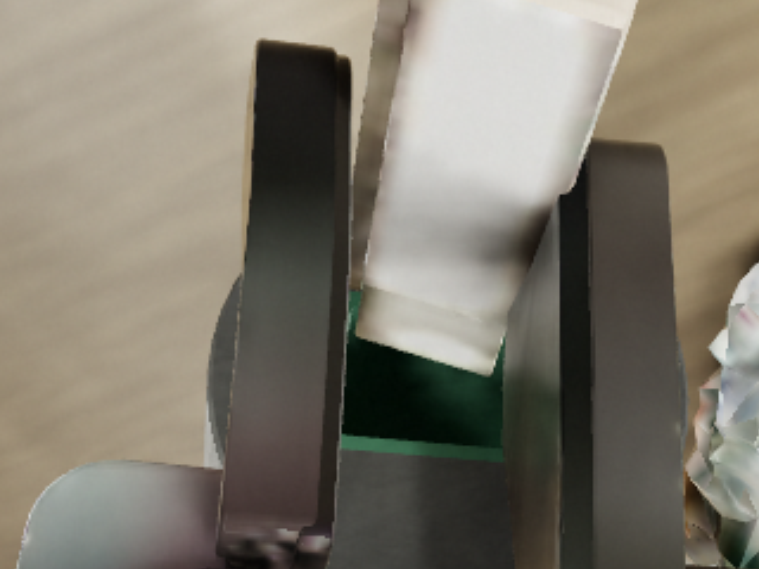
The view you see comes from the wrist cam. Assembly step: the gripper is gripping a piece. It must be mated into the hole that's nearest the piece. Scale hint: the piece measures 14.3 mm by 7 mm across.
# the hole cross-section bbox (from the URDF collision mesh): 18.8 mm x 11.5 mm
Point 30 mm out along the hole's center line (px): (500, 229)
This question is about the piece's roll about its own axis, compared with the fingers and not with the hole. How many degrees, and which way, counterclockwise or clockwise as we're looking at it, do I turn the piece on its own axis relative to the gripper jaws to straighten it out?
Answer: 13.1 degrees counterclockwise
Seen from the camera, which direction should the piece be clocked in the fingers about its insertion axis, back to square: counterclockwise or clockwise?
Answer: counterclockwise
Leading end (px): (429, 333)
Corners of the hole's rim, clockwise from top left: (348, 304), (567, 332), (558, 461), (332, 433)
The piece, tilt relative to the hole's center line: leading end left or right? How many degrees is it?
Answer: Right, 0.4°
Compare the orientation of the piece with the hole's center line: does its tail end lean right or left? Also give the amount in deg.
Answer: Left, 0.4°
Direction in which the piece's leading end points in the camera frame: [-0.13, 0.45, 0.88]
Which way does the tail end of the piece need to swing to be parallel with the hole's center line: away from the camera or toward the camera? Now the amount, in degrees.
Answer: Away, 0.6°
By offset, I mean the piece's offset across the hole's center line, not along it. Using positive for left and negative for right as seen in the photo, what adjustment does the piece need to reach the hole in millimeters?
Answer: -2.9 mm
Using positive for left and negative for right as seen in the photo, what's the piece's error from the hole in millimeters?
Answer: +2.9 mm
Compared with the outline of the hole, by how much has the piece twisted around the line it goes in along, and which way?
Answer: Clockwise, 10.7°.
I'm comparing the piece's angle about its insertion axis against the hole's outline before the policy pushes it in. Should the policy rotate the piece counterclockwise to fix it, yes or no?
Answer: Yes.
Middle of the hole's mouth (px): (452, 381)
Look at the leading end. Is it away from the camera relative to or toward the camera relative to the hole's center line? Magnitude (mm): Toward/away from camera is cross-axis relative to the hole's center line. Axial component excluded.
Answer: Away, 0.4 mm
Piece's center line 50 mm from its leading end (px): (508, 21)
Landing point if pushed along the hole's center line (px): (420, 367)
